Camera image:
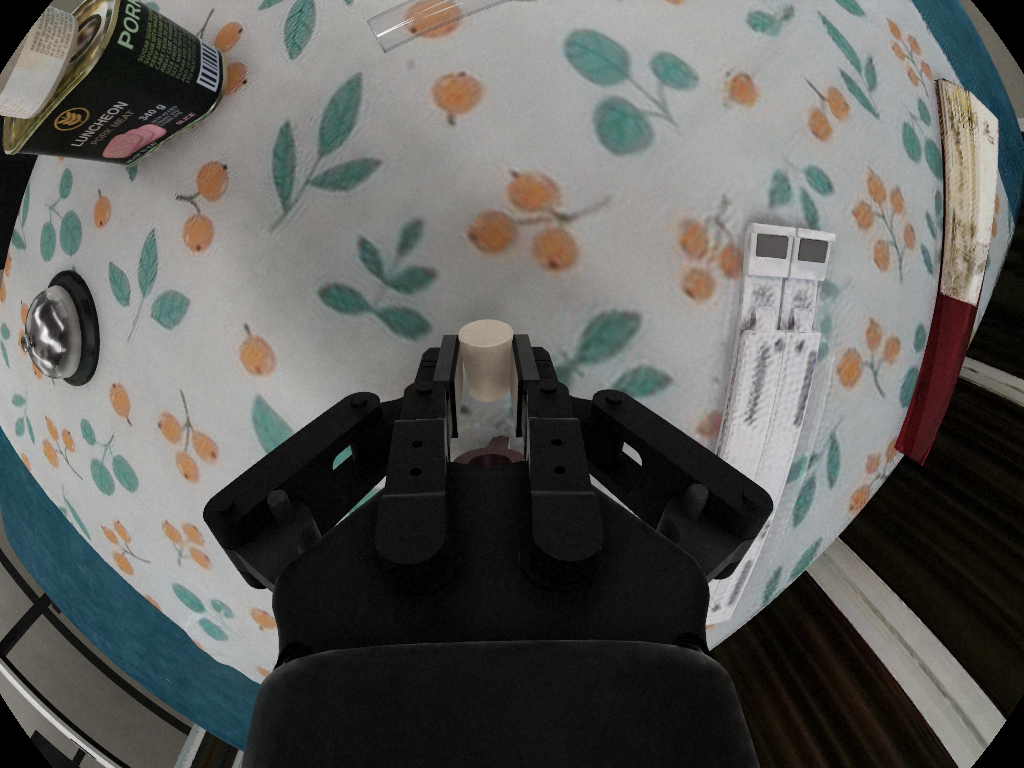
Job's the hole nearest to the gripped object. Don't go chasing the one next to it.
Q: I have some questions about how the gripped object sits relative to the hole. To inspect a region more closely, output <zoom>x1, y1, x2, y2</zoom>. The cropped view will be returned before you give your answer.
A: <zoom>390, 270, 610, 490</zoom>
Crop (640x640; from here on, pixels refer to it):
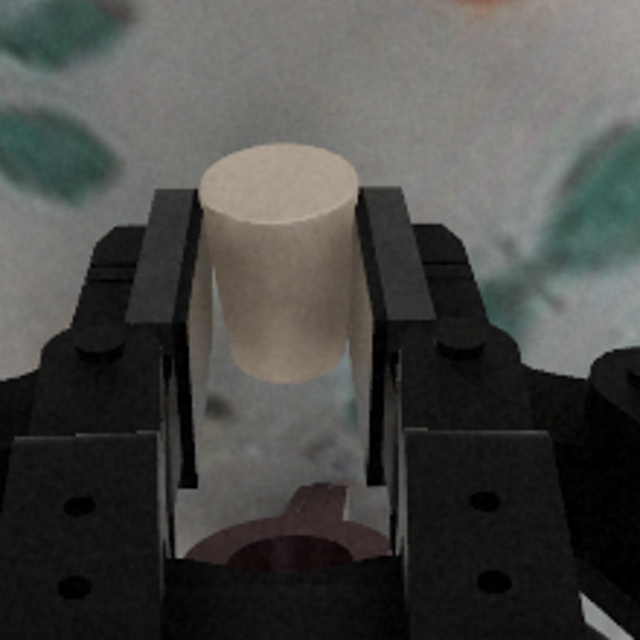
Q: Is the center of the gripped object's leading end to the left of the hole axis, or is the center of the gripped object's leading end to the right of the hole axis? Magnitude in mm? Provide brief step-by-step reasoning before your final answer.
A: Leading end at [288, 348], hole at [289, 564]
Gap along the axis ≈ 35.9 mm
Pushed straight in, it lands at [302, 577]
Its miss has a component of 12.4 px right
Scale that way ≈ 6.65 px/mm
Offset = 12.4 / 6.65 = 1.9 mm
=> right, 1.9 mm
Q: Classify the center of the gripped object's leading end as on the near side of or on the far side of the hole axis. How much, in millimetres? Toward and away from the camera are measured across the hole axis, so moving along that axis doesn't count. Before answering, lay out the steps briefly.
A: Leading end at [288, 348], hole at [289, 564]
Gap along the axis ≈ 35.9 mm
Pushed straight in, it lands at [302, 577]
Its miss has a component of 14.3 px to the near side
Scale that way ≈ 3.16 px/mm
Offset = 14.3 / 3.16 = 4.5 mm
=> near side, 4.5 mm
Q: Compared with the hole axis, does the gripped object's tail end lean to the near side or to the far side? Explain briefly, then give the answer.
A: If it were straight, the gripped object would be seen about 72° from end-on
It's seen about 52° from end-on
Its tail end leans 72 - 52 = 20° to the near side, so its leading end points to the far side
=> near side
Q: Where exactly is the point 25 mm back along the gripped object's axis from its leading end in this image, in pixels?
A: [278, 192]
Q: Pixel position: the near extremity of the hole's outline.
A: [291, 596]
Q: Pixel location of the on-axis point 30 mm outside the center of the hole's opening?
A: [277, 378]
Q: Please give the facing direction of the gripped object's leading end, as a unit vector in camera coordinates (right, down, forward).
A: [0.02, 0.79, 0.61]
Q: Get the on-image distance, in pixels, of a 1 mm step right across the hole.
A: 6.6
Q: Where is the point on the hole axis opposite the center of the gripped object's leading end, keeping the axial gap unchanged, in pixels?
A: [274, 339]
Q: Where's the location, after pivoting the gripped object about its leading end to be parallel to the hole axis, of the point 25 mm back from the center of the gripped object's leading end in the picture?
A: [278, 169]
